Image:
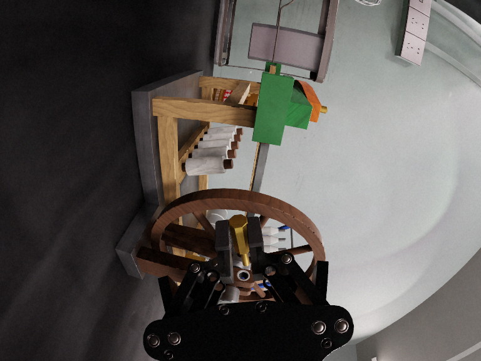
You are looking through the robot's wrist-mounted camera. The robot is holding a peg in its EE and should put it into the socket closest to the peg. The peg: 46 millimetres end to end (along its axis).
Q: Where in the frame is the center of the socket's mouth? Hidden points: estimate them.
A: [243, 275]
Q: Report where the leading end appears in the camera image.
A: [246, 263]
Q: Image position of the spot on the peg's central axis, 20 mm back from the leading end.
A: [243, 247]
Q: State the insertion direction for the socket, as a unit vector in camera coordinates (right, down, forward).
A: [-0.09, 0.82, 0.57]
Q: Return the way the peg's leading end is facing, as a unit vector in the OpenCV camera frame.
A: [0.12, 0.79, 0.60]
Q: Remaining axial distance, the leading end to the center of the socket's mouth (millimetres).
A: 4 mm
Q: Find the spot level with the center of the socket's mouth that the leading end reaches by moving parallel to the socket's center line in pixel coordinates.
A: [245, 266]
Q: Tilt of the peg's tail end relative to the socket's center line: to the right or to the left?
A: left
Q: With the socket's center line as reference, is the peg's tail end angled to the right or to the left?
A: left
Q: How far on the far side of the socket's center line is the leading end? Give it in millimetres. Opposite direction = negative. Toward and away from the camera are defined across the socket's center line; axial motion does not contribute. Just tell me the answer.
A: 8
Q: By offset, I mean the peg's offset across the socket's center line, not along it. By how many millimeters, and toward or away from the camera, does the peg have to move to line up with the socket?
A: 8 mm toward the camera.
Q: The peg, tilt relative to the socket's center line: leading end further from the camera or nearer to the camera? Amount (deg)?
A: 5 degrees further
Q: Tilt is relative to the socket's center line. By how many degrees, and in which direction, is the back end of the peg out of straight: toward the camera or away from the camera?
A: 5°, toward the camera
